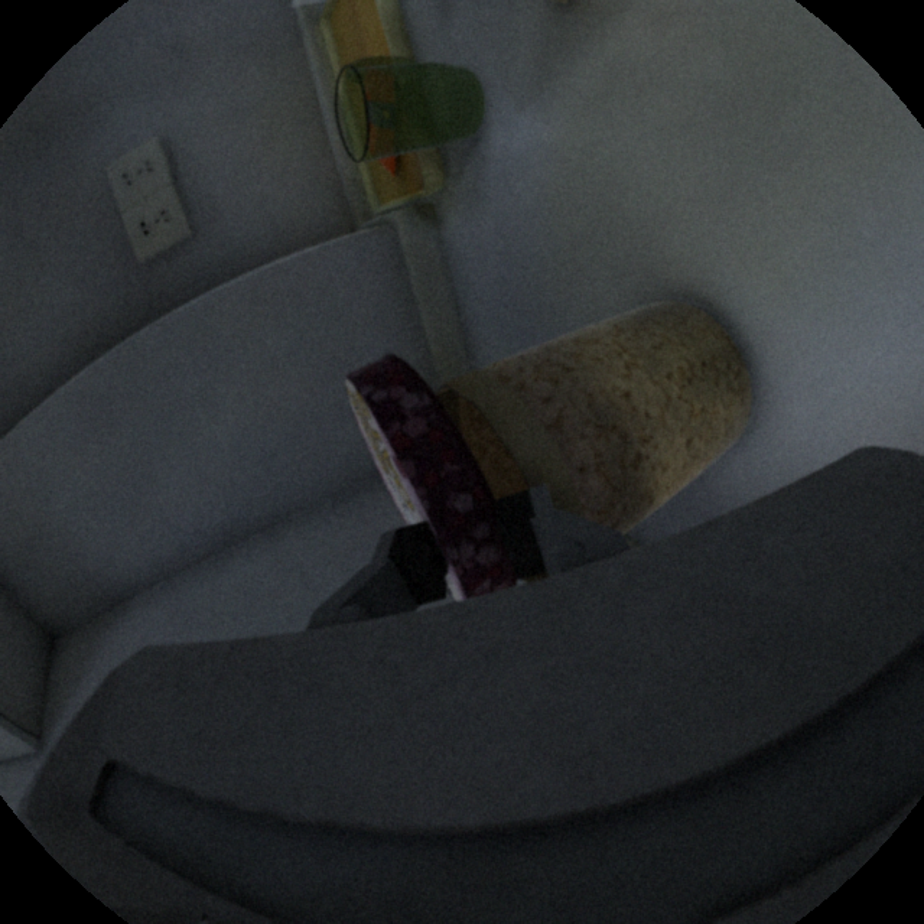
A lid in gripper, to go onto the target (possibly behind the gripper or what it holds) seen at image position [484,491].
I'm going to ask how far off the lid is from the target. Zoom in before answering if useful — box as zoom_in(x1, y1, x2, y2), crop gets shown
zoom_in(110, 190, 670, 750)
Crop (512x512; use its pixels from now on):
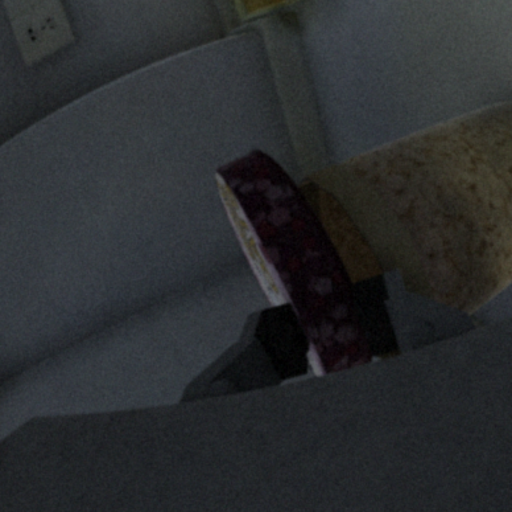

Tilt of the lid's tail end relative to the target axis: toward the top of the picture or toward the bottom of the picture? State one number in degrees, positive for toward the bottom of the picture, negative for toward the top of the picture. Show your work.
Leading end at [304, 262]
10 mm back along its center line: [283, 273]
If it were straight, that would be at [283, 272]
The difference has a component of 0.4 px toward the bottom of the picture
At about 2.37 px/mm, that's 0.4 / 2.37 = 0.2 mm
Its tail end leans asin(0.2 / 10) = 1° that way, so its leading end points toward the top of the picture
Final answer: 1

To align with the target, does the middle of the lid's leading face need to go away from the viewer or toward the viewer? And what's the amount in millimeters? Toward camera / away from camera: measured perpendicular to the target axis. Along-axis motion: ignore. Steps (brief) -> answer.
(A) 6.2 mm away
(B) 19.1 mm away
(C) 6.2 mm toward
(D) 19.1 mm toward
Leading end at [304, 262], target at [342, 275]
Gap along the axis ≈ 14.1 mm
Pushed straight on, it lands at [332, 248]
Its miss has a component of 3.9 px toward the viewer
Scale that way ≈ 0.63 px/mm
Offset = 3.9 / 0.63 = 6.2 mm
Final answer: A
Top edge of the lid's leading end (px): [250, 160]
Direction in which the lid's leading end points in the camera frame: [0.86, -0.45, 0.26]
